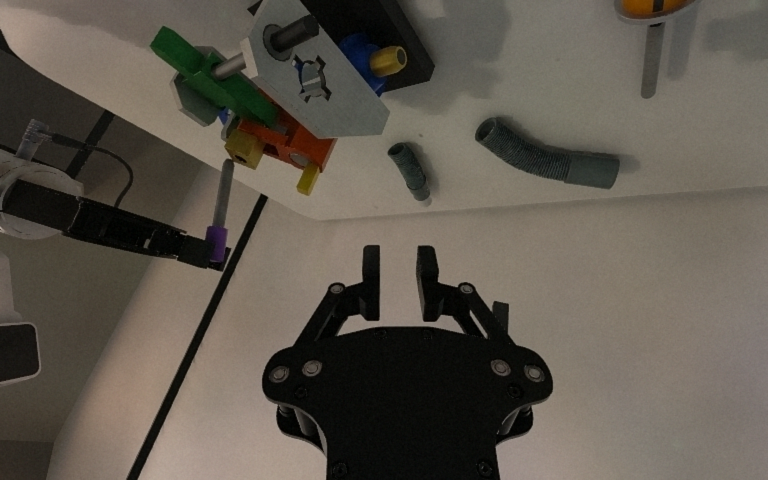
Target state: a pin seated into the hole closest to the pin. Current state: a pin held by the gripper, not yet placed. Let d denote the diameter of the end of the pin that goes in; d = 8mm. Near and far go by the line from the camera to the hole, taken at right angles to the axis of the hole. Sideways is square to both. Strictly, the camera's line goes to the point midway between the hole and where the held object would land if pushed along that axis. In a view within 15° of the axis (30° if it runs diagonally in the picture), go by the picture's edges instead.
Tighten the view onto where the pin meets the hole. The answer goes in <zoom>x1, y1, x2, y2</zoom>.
<zoom>180, 120, 280, 220</zoom>
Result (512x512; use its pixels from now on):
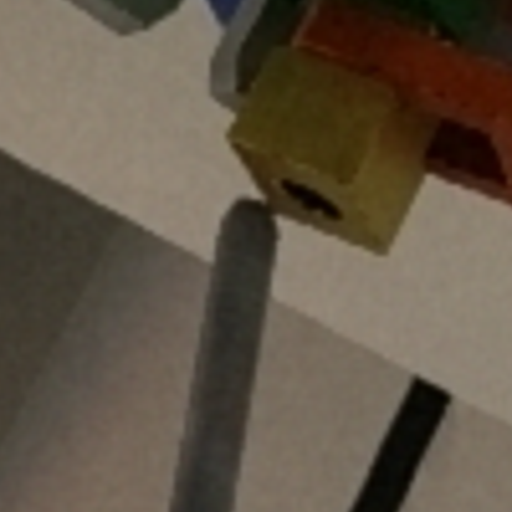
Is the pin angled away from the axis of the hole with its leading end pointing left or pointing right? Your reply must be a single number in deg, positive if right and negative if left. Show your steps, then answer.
Leading end at [254, 203]
30 mm back along its center line: [220, 400]
If it were straight, that would be at [161, 384]
The difference has a component of 60.2 px right
At about 7.89 px/mm, that's 60.2 / 7.89 = 7.6 mm
Its back end leans asin(7.6 / 30) = 15° that way, so its leading end points left
Answer: -15
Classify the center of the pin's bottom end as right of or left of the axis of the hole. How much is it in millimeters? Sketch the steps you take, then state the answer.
Leading end at [254, 203], hole at [308, 199]
Gap along the axis ≈ 2.1 mm
Pushed straight in, it lands at [260, 190]
Its miss has a component of 46.5 px left
Scale that way ≈ 7.72 px/mm
Offset = 46.5 / 7.72 = 6.0 mm
Answer: Left, 6.0 mm
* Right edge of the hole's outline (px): [338, 215]
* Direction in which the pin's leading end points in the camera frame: [0.08, -0.98, 0.18]
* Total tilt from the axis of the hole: 15°
